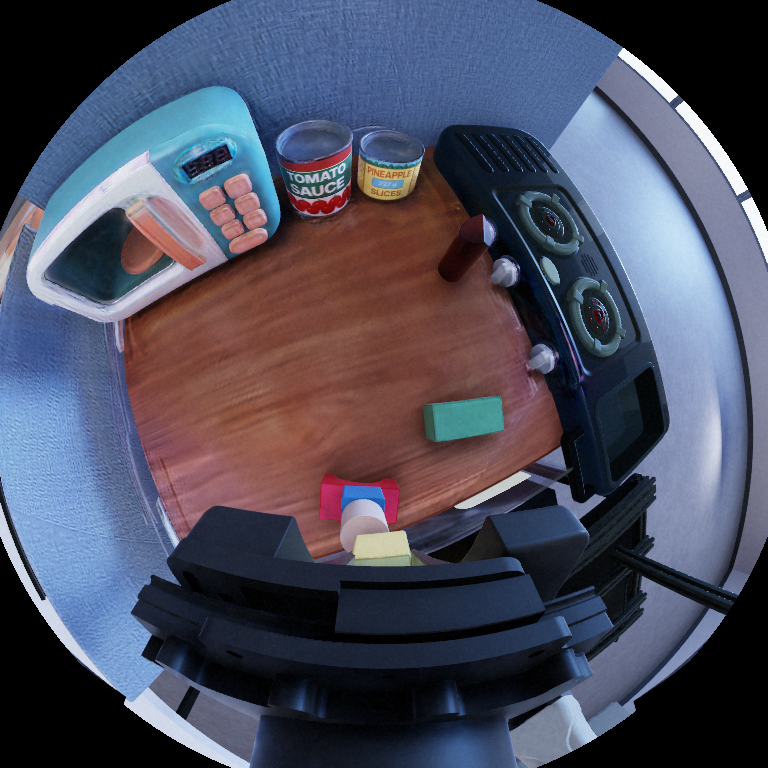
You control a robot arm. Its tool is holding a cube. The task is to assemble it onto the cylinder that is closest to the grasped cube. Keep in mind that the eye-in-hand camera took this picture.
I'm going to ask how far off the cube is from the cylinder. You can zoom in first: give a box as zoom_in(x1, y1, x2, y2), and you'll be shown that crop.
zoom_in(340, 480, 470, 610)
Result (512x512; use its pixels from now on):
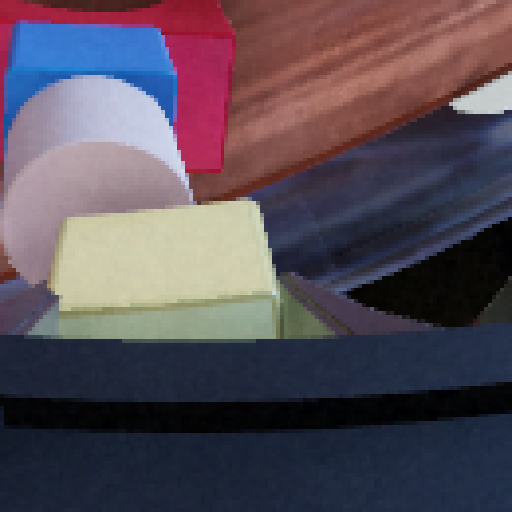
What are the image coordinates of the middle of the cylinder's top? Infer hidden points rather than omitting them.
(98, 227)
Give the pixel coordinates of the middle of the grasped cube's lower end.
(169, 295)
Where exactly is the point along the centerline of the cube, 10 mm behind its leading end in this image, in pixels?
(170, 329)
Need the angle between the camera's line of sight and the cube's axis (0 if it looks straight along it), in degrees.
30.2
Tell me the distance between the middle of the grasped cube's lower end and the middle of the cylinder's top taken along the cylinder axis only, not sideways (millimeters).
3.0
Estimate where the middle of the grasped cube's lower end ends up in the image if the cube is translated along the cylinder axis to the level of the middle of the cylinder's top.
(167, 286)
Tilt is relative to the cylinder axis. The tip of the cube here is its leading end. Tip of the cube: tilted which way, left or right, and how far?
5.9° to the right
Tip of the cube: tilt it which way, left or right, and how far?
5.9° to the left
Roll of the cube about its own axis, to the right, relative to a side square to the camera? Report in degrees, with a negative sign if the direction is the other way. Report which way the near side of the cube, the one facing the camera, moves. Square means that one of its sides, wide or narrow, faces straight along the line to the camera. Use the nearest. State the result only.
-7.0
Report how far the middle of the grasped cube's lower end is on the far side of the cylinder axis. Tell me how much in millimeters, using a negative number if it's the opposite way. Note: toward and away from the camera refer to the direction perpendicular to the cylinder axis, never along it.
11.8
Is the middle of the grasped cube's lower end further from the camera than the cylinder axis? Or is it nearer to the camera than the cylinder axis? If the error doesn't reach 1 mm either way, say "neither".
further
